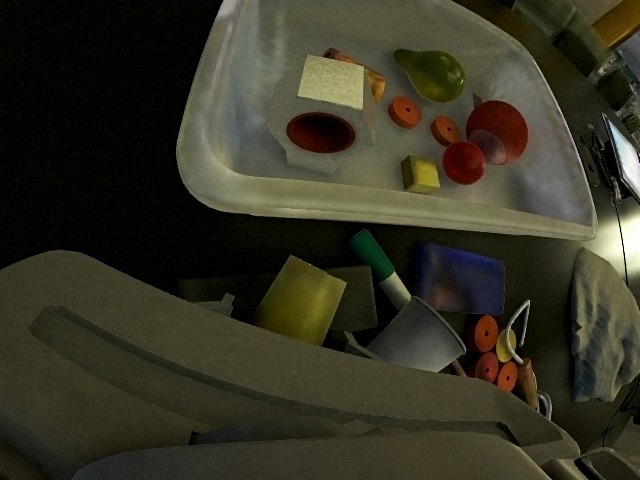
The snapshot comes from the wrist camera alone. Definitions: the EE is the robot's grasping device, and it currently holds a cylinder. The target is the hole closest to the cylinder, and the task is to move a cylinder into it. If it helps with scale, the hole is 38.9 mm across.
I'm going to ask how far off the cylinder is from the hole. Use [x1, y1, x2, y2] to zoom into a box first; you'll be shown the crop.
[240, 50, 620, 430]
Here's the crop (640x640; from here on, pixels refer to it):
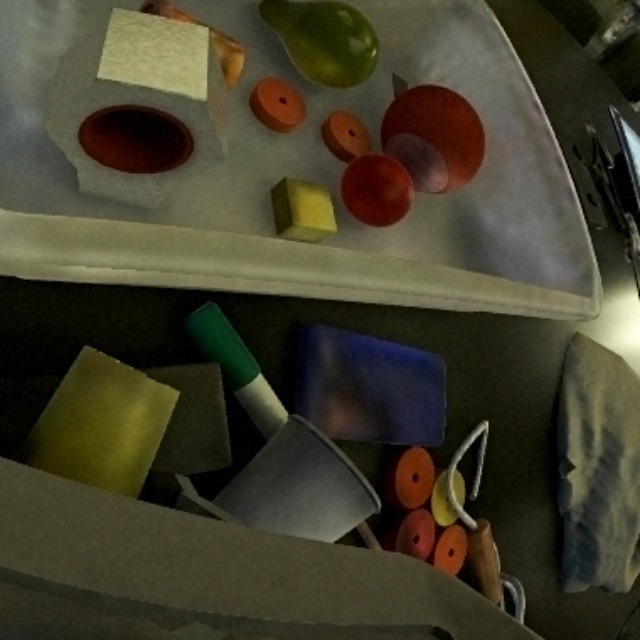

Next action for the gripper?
Tilt the cylinder's back end 20 degrees to the right and 11 degrees nearer to the camera, pivoting on its leading end. Shift the cylinder 8 mm to the left and 7 mm further from the camera. Then push it straight in.

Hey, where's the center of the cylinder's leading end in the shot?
x=132, y=368

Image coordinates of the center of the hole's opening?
x=135, y=142

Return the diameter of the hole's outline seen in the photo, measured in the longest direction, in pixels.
103

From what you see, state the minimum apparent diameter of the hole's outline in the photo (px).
60

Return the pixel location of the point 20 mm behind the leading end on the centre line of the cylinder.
x=103, y=427

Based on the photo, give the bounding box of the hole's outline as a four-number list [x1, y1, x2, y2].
[84, 109, 186, 170]

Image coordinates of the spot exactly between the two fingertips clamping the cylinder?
x=75, y=464

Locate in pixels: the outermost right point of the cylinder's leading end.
x=180, y=392

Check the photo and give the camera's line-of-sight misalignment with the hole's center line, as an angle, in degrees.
54

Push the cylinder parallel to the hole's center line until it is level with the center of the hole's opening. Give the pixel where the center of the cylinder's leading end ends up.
x=157, y=134

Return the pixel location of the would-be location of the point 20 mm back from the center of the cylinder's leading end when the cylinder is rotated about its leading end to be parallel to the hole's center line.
x=125, y=434
